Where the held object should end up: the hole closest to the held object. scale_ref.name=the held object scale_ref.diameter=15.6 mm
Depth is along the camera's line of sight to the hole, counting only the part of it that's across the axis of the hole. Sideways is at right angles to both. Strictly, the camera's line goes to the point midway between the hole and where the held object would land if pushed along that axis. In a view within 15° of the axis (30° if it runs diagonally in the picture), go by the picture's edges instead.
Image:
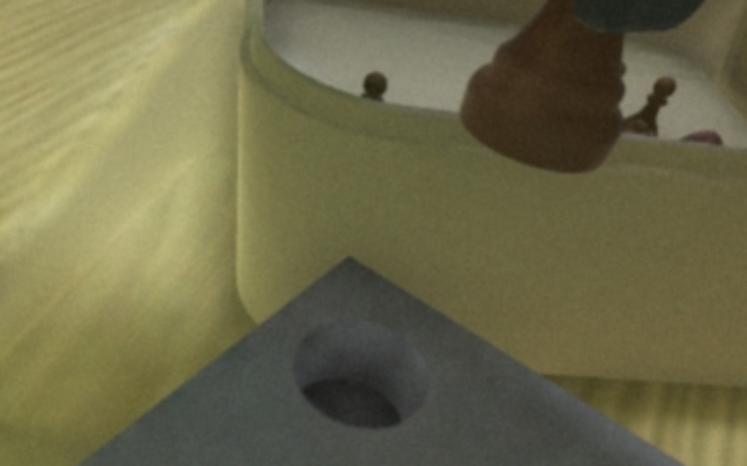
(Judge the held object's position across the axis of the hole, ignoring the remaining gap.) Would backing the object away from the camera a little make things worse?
Yes
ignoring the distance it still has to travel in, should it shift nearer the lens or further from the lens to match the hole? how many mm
nearer the lens, 8 mm
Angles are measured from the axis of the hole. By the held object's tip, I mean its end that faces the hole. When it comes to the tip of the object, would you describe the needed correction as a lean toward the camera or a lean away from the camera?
Away
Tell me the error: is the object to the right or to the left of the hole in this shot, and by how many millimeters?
To the right, 9 millimeters
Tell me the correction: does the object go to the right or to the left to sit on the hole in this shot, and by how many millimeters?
To the left, 9 millimeters
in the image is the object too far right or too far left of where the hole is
too far right
